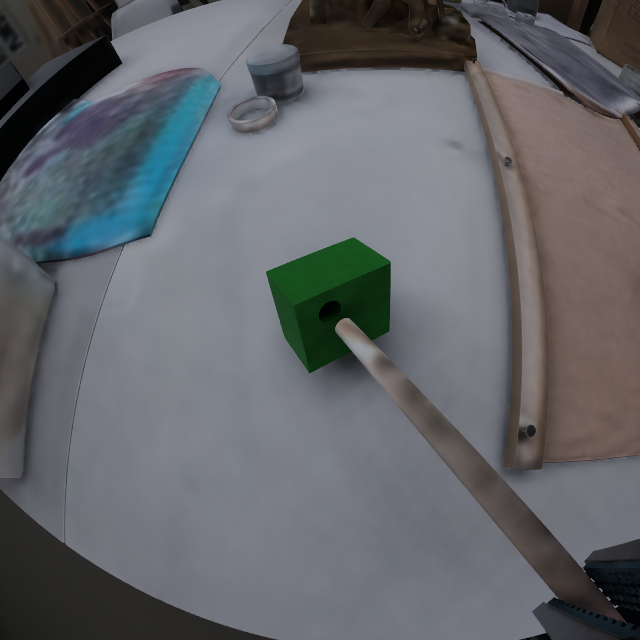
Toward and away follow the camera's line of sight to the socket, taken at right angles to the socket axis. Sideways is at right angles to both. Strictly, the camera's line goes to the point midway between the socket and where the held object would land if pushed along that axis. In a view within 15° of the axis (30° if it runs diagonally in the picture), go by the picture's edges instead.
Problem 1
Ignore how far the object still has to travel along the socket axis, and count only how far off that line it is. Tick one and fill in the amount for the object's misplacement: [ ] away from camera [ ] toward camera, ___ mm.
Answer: Away from camera, 6.3 mm
